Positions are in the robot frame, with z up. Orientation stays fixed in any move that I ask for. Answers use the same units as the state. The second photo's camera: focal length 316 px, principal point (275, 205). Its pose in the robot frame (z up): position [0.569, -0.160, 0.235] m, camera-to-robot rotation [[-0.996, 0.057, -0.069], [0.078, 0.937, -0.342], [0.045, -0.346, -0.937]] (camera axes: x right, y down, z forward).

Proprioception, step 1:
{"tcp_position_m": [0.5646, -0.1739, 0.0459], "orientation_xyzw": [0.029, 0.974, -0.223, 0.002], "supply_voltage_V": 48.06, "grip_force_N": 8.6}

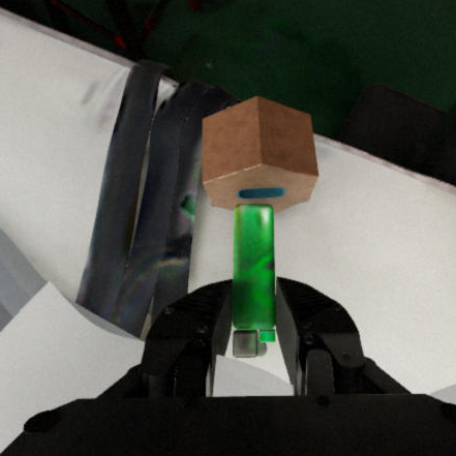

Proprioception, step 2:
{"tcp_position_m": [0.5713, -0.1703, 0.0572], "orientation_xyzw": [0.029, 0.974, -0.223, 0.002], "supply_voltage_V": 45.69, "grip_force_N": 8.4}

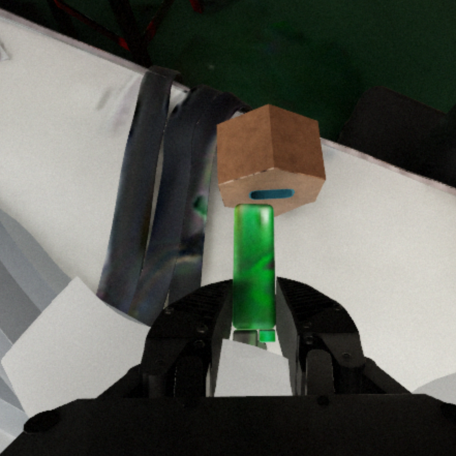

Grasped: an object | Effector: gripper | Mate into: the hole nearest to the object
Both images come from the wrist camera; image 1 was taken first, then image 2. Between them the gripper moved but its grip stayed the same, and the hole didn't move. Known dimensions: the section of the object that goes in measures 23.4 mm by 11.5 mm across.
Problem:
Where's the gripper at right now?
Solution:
[0.5713, -0.1703, 0.0572]
